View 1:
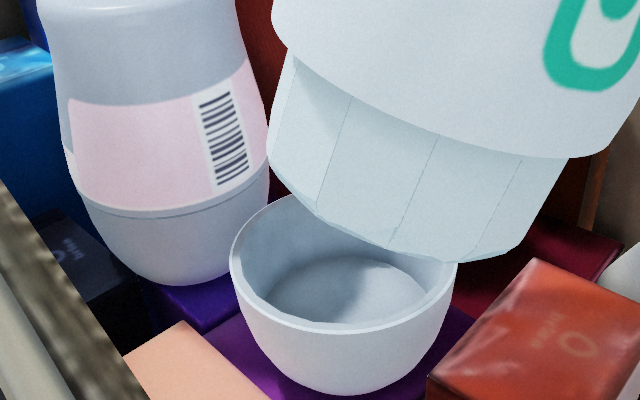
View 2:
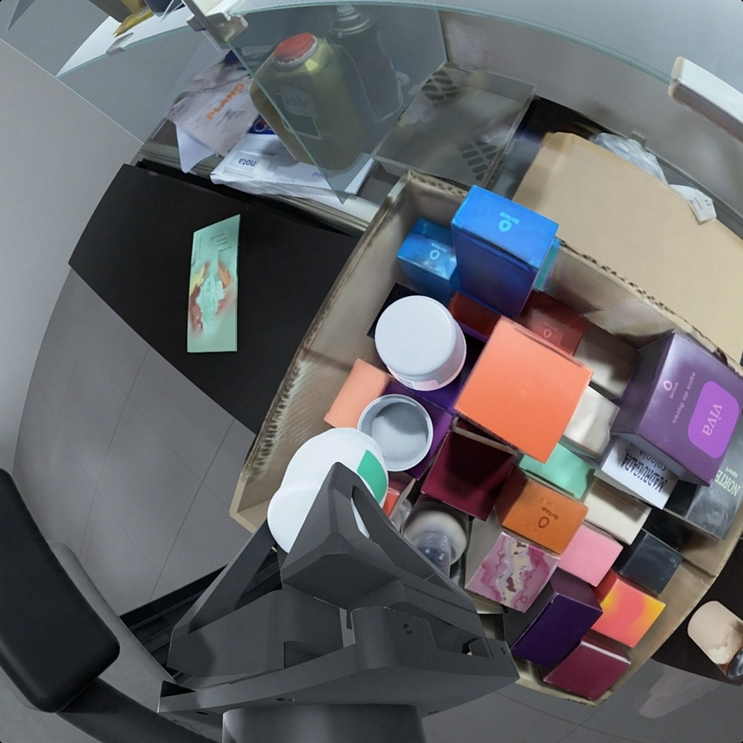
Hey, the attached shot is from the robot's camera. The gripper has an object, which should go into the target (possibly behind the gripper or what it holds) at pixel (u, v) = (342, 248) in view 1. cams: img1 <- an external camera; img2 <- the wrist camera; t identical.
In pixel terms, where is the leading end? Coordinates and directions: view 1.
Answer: (395, 175)

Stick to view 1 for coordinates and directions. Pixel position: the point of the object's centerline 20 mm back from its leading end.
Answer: (439, 69)

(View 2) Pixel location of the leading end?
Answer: (346, 461)

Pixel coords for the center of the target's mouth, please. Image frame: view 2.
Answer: (393, 432)

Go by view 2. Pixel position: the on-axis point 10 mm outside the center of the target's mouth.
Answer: (390, 433)

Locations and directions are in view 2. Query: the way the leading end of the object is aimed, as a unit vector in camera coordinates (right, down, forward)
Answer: [0.13, -0.18, 0.97]

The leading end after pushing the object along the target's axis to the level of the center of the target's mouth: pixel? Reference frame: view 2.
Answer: (363, 455)

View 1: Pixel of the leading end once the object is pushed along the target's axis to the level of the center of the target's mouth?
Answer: (393, 326)

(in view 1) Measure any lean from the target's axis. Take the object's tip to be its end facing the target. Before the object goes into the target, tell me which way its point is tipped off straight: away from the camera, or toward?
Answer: Toward

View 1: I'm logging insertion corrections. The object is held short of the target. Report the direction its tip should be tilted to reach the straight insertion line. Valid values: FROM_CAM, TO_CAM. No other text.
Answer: FROM_CAM

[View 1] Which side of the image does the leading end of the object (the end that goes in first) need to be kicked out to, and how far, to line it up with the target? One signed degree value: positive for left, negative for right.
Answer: -19°

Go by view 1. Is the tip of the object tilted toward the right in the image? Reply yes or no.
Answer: no

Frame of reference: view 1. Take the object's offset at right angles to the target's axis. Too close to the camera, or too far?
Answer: Too close.

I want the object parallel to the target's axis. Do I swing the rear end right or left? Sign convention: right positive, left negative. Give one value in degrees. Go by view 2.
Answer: -7
